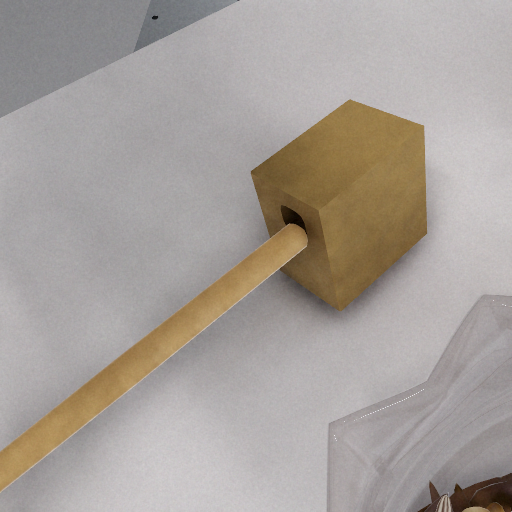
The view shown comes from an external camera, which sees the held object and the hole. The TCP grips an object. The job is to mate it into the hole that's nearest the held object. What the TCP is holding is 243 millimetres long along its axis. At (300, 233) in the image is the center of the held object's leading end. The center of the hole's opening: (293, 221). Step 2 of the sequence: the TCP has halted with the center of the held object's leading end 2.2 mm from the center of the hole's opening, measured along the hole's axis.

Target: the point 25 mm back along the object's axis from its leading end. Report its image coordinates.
(234, 285)
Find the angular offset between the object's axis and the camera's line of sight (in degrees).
65
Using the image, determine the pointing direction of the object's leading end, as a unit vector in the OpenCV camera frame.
[0.74, -0.58, 0.34]
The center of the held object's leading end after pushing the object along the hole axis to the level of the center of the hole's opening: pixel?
(305, 228)
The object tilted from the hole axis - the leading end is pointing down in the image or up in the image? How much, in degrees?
0°
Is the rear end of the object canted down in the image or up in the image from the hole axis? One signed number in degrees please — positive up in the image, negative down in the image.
0
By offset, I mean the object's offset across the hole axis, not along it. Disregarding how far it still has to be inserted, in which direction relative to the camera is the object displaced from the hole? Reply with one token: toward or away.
toward
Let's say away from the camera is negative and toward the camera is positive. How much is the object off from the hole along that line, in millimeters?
+3 mm
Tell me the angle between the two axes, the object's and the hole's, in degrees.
1
